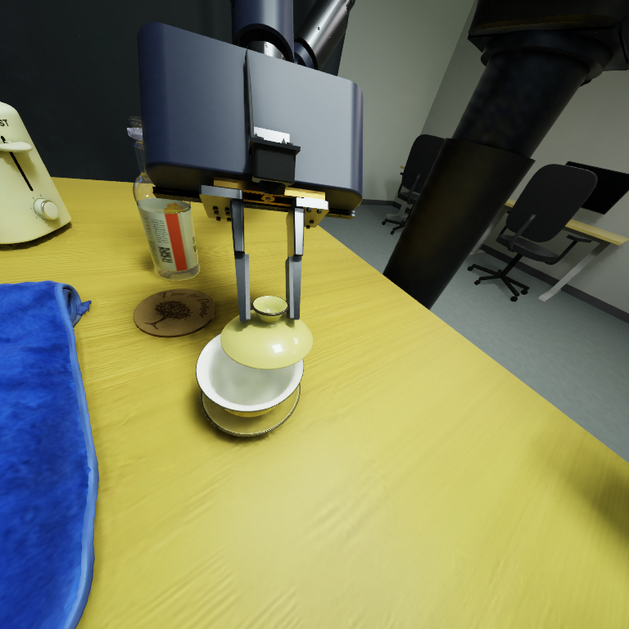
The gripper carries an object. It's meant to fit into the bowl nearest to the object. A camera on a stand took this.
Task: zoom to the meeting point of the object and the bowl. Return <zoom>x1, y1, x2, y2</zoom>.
<zoom>130, 230, 350, 450</zoom>
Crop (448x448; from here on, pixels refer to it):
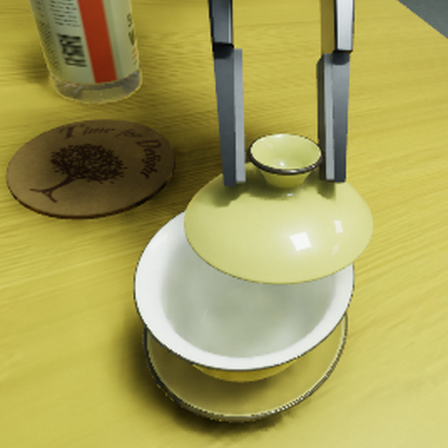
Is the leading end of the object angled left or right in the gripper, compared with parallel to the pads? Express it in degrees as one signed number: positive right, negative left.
-1
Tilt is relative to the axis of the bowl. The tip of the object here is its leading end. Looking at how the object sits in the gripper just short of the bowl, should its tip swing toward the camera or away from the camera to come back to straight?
Its tip should swing 8° away from the camera.
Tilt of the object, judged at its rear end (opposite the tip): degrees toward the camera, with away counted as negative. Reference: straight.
-8°
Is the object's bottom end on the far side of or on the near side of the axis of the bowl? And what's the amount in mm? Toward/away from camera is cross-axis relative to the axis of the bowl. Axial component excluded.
Far side, 7.1 mm
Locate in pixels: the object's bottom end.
(282, 217)
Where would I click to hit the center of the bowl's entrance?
(250, 267)
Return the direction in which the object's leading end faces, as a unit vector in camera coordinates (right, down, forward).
[-0.15, 0.83, 0.53]
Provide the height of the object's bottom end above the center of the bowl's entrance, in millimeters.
25.4 mm
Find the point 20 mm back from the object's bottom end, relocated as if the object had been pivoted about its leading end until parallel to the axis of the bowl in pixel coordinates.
(286, 181)
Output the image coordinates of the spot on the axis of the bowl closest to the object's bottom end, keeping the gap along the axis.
(252, 228)
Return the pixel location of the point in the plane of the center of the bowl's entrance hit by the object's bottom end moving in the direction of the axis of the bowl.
(278, 255)
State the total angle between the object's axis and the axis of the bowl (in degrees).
9°
